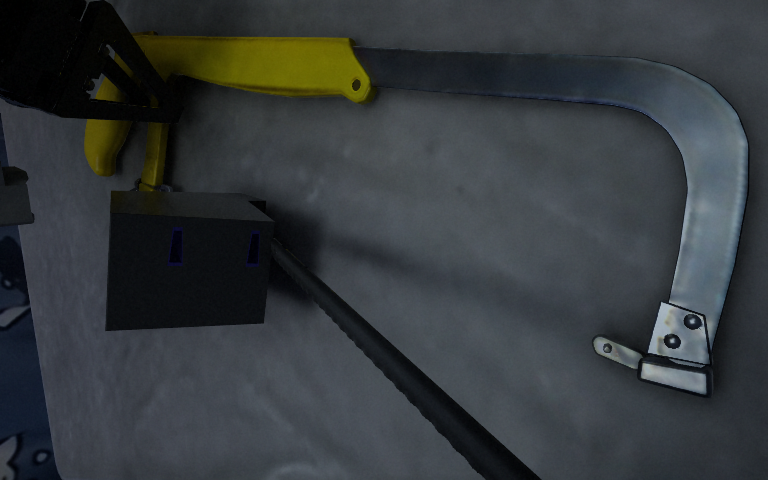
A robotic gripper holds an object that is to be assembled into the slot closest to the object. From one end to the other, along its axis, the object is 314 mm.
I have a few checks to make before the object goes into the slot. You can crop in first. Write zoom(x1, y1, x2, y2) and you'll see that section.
zoom(210, 200, 310, 300)
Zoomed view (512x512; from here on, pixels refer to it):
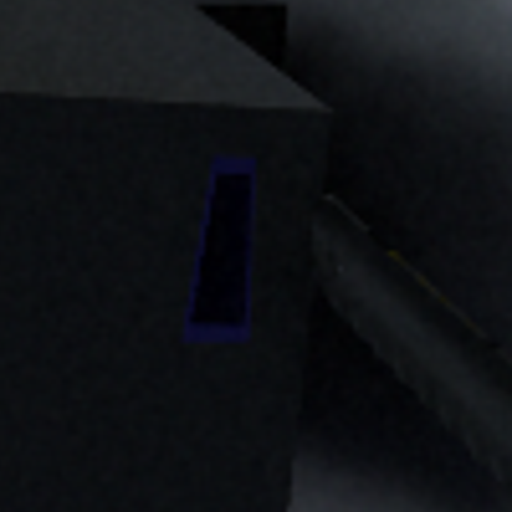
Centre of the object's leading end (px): (316, 236)
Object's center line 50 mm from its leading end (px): (494, 410)
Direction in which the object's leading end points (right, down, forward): [-0.46, -0.25, 0.85]
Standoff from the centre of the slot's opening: 0.3 cm
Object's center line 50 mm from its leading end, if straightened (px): (497, 403)
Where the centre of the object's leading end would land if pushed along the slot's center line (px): (306, 227)
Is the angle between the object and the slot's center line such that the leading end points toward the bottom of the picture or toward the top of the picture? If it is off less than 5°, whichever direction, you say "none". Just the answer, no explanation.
none
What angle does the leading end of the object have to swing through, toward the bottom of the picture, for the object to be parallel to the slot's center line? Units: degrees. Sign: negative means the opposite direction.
1
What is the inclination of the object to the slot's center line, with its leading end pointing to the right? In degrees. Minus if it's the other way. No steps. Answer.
0
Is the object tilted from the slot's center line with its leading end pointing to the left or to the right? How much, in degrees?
0°
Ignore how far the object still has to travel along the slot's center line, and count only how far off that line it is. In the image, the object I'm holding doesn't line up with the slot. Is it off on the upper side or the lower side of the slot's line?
upper
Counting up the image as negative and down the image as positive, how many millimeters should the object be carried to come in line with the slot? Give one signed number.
+1 mm
